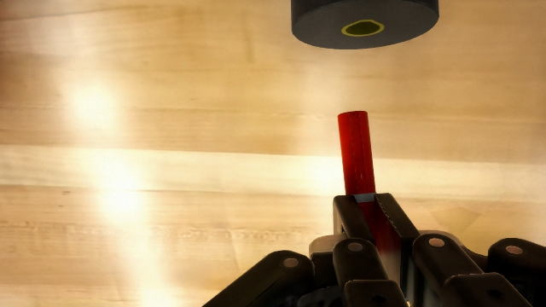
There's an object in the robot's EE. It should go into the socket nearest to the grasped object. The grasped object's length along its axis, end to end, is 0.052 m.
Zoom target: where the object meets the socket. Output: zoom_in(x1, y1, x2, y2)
zoom_in(180, 0, 470, 290)
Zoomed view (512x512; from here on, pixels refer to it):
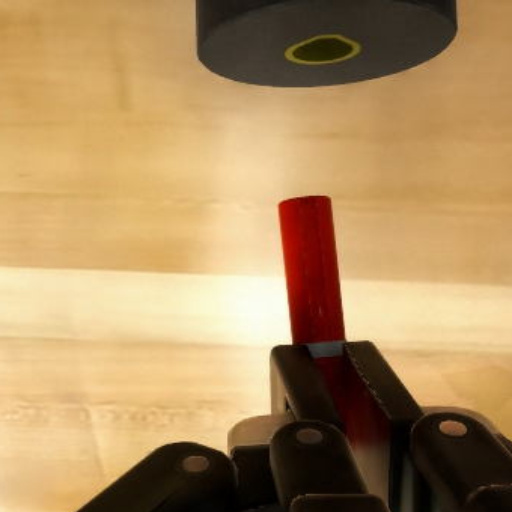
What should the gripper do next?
Tilt the object's back end 4° left, pivoting on its leading end. Shift the object 4.9 mm right. Then guide it straight in.
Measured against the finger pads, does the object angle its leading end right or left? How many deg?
left, 2°
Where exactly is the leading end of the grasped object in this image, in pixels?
(304, 200)
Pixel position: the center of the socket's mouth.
(322, 50)
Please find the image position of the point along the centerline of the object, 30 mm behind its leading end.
(319, 340)
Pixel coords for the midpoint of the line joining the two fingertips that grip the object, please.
(318, 382)
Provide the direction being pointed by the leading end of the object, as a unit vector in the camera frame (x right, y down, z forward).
[-0.09, -0.99, 0.09]
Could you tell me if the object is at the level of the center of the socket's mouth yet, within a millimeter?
no
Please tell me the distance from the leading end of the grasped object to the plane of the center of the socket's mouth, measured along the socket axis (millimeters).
32.2 mm
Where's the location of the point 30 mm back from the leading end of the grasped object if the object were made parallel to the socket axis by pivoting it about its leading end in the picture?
(308, 341)
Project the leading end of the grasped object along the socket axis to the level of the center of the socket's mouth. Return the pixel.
(299, 52)
